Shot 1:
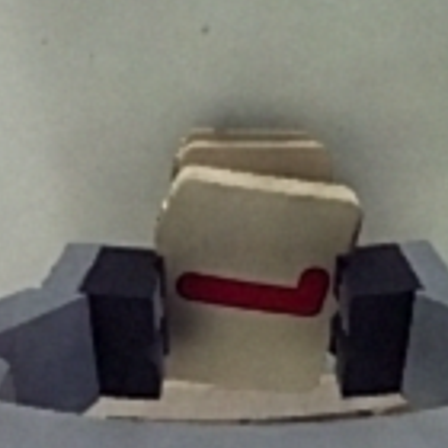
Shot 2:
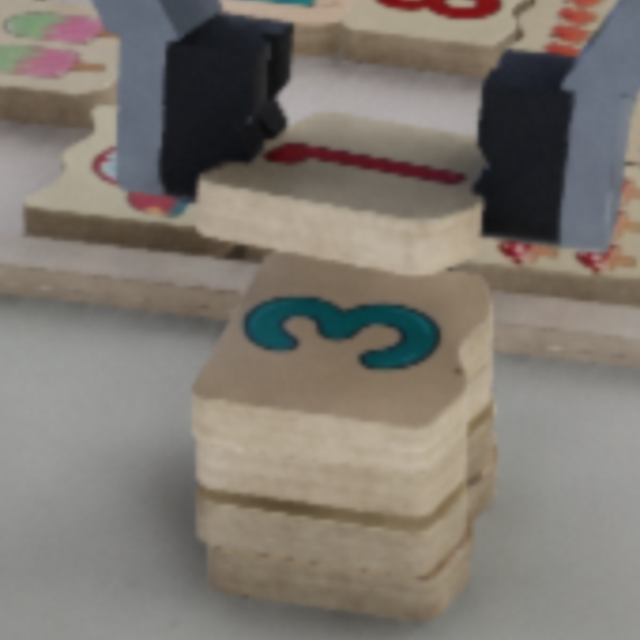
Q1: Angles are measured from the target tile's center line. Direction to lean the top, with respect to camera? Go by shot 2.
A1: Toward the camera.

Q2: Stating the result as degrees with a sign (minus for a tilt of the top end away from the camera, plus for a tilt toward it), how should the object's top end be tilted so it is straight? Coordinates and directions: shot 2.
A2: +10°

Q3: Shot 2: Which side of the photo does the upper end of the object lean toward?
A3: The right.

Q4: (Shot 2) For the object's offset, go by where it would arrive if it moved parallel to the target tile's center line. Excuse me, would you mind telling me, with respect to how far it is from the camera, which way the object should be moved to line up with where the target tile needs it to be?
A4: Nearer the camera

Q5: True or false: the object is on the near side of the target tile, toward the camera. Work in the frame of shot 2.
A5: False

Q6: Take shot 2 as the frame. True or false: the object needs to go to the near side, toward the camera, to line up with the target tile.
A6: True

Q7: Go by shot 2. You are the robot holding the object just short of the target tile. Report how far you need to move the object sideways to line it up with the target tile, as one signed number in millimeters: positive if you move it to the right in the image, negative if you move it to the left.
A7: -1.9 mm

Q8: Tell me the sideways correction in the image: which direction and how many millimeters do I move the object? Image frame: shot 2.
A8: Left, 1.9 mm
